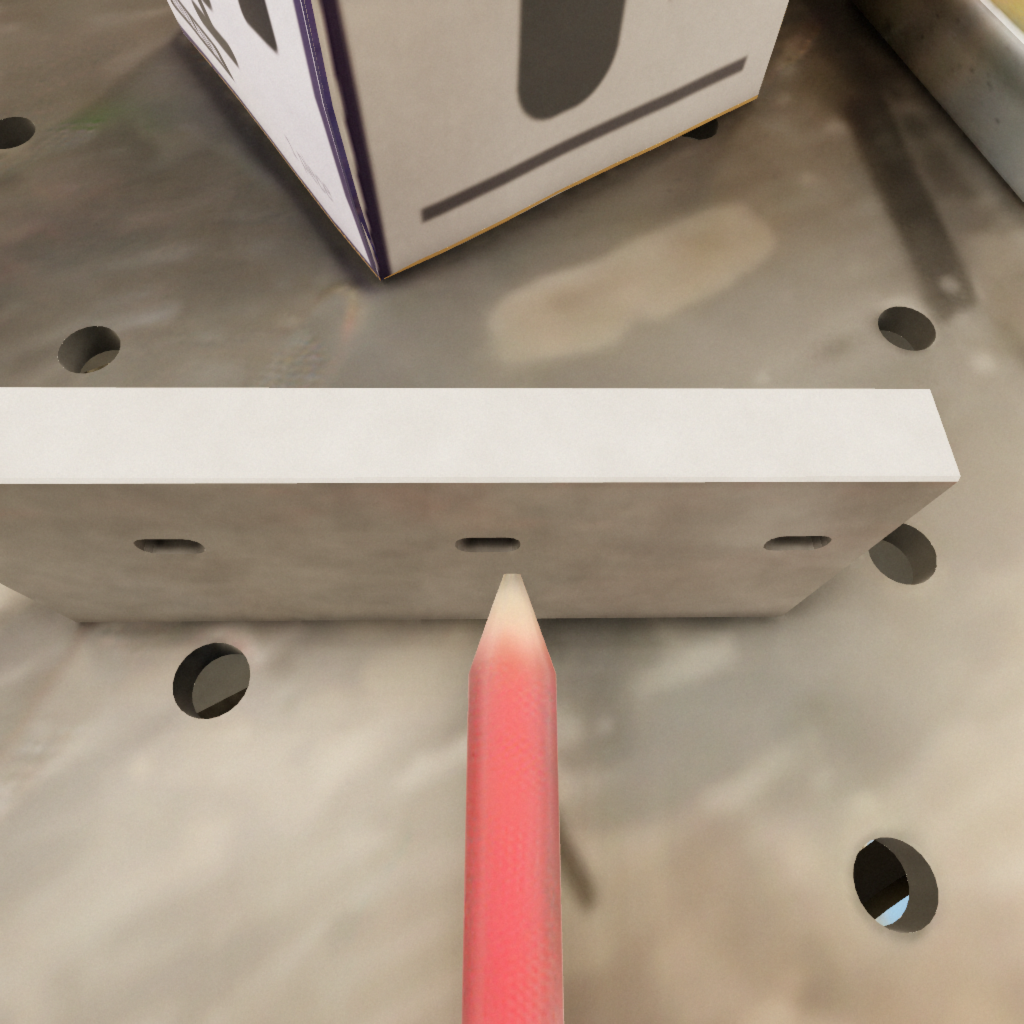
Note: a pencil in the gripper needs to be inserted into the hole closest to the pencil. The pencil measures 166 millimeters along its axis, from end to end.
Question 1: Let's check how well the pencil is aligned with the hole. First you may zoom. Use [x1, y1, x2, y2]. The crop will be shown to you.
[280, 340, 700, 760]
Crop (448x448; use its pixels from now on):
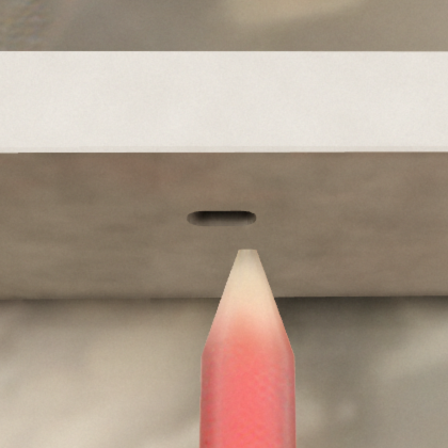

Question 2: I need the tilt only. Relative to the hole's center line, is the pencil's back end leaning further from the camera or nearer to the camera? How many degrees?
further, 7 deg

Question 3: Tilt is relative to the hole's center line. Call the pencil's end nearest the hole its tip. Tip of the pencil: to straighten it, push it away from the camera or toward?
Away

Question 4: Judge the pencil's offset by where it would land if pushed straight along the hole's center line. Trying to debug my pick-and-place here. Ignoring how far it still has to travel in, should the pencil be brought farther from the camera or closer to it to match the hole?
Farther

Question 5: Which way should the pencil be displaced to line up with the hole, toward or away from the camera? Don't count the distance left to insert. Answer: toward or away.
away

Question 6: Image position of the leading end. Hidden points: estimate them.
[247, 250]

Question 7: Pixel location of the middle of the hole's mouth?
[221, 218]

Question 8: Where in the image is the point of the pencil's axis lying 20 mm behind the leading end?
[247, 395]

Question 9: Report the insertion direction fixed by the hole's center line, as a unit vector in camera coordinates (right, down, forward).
[-0.02, -0.90, 0.44]

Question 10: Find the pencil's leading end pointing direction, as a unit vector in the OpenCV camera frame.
[0.00, -0.94, 0.33]

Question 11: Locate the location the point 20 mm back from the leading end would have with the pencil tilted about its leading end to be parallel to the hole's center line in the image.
[249, 393]

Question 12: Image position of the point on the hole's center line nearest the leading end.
[221, 261]

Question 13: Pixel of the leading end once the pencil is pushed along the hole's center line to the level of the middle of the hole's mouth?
[246, 206]
